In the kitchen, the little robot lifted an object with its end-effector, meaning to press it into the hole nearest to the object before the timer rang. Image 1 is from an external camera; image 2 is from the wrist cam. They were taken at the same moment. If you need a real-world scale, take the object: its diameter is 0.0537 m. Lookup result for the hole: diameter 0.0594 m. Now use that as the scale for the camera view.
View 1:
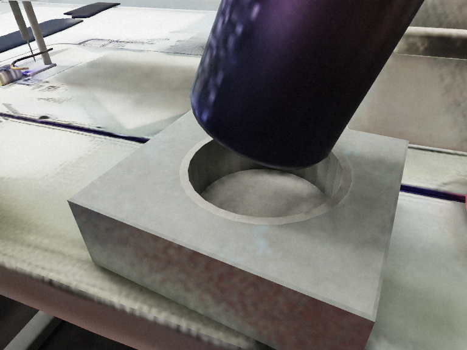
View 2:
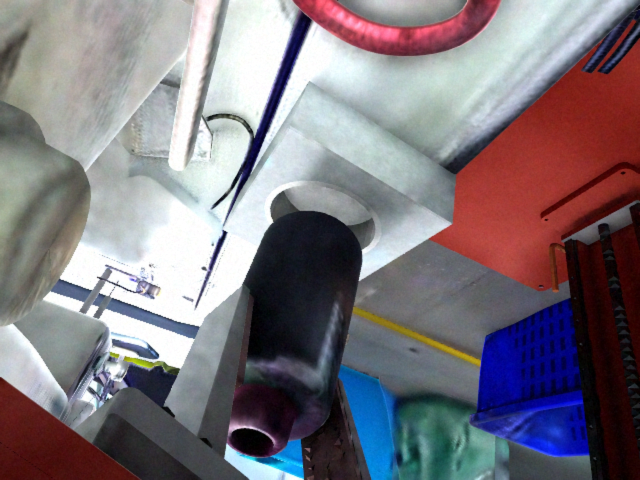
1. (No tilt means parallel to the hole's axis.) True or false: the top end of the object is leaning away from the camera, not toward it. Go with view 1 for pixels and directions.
False

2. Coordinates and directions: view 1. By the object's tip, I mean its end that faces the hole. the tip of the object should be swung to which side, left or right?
right

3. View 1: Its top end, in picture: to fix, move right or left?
left

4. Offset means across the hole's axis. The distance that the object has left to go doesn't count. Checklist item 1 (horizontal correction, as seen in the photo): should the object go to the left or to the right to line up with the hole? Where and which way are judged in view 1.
Right
